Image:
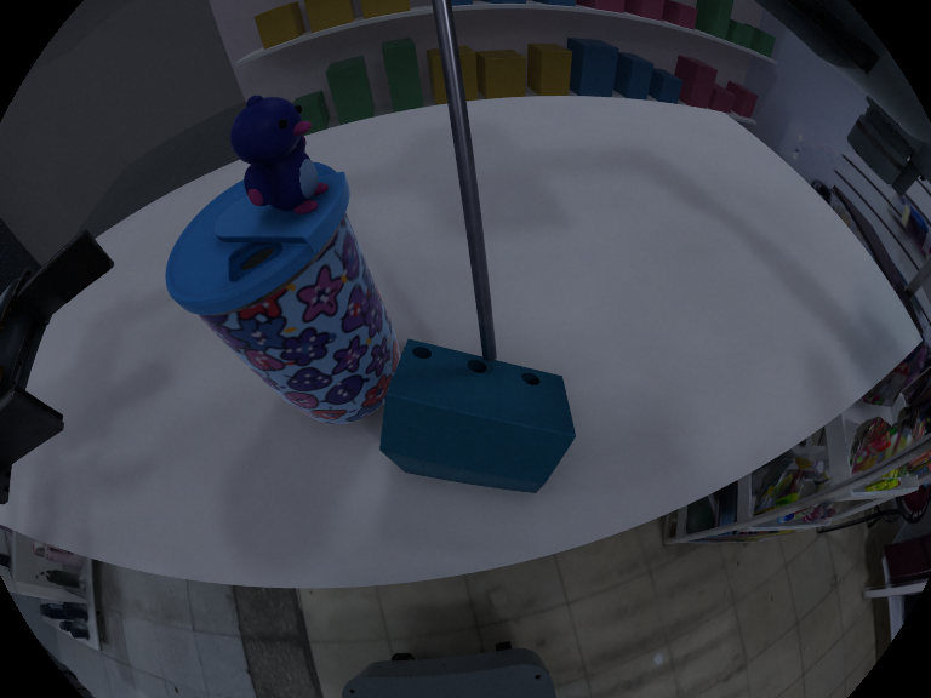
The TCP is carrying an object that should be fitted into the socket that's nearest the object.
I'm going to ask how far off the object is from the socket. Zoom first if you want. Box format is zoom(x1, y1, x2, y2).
zoom(430, 290, 560, 420)
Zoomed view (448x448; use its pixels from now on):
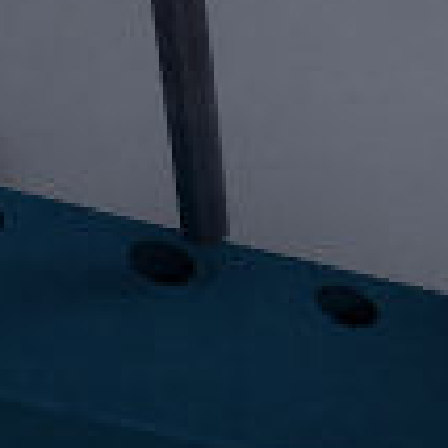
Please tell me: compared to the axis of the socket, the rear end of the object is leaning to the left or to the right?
Left
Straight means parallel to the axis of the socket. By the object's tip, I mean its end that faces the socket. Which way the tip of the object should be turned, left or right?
It should be turned to the left.
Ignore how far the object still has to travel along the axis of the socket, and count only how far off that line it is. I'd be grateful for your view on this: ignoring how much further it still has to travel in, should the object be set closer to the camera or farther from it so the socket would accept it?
closer
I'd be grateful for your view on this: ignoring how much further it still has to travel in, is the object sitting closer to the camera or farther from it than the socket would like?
farther
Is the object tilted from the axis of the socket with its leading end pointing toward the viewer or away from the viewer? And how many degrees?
8° away
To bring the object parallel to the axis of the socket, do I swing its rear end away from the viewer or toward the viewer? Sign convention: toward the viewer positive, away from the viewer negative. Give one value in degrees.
-8
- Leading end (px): (205, 232)
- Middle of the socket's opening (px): (161, 261)
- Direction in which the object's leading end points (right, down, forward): [0.13, 0.79, 0.60]
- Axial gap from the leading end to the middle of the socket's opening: 5.1 mm
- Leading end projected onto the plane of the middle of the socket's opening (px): (194, 264)
